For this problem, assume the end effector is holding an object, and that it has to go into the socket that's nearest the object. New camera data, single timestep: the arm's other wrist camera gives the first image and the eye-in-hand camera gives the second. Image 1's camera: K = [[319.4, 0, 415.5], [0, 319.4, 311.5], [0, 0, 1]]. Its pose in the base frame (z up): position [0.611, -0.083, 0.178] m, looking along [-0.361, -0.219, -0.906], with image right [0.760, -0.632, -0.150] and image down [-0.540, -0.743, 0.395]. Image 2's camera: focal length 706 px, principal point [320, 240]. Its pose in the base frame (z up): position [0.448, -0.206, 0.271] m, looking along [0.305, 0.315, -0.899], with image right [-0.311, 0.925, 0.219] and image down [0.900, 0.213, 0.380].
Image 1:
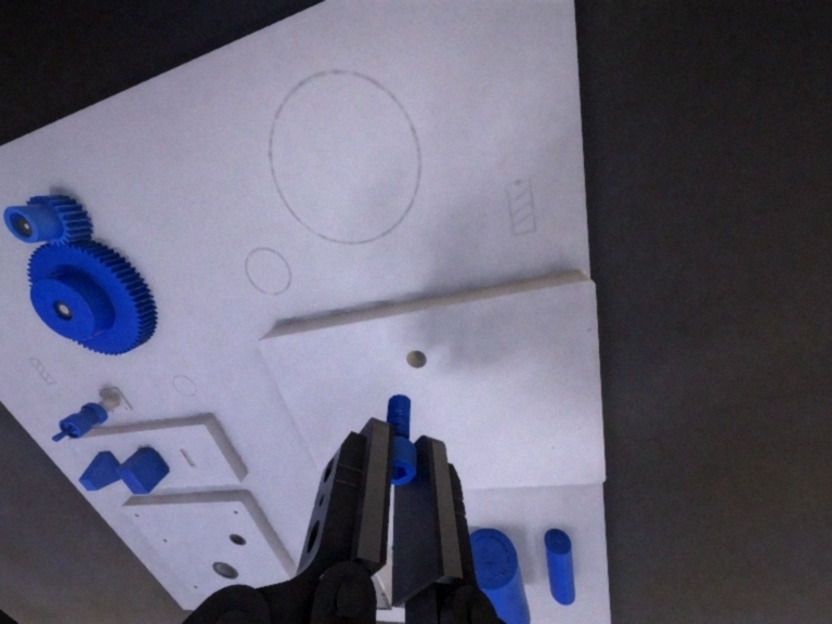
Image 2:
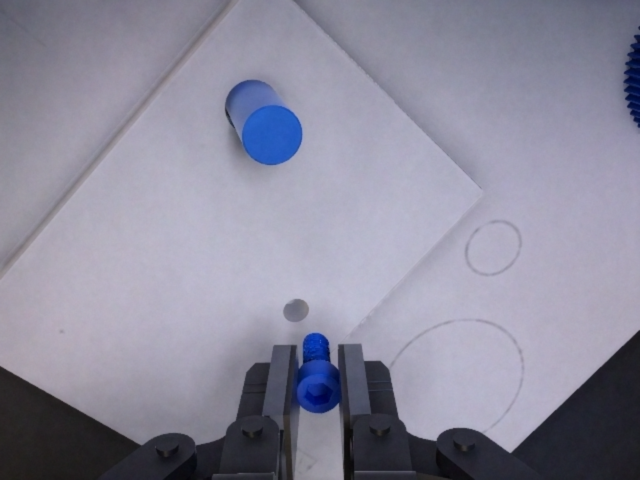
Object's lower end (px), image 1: [399, 401]
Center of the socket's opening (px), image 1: [416, 359]
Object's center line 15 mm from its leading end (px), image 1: [396, 435]
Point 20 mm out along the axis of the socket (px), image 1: [408, 386]
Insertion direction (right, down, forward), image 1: [0.15, -0.40, 0.91]
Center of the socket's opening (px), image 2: [296, 310]
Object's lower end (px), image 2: [315, 344]
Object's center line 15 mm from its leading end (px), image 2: [317, 368]
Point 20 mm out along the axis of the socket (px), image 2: [307, 339]
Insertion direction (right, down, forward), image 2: [-0.22, -0.38, 0.90]
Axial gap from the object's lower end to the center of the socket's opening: 27 mm
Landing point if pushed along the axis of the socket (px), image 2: [299, 304]
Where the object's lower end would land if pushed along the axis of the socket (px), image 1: [411, 362]
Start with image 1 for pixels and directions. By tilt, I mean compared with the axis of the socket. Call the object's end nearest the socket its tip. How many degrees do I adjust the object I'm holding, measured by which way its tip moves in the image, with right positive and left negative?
9°
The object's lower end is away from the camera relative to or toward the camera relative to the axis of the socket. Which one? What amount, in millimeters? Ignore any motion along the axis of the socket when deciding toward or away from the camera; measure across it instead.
Away, 2 mm
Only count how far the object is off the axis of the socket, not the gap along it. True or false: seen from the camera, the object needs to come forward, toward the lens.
True
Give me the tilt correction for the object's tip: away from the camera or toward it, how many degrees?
Away from the camera, 6°
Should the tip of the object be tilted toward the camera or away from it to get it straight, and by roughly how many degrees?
Away from the camera, 6°
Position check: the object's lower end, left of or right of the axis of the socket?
Left
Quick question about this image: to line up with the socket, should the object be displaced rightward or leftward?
It should be displaced rightward.
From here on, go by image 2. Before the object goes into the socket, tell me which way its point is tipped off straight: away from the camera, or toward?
Away
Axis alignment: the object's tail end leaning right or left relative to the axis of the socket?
Left
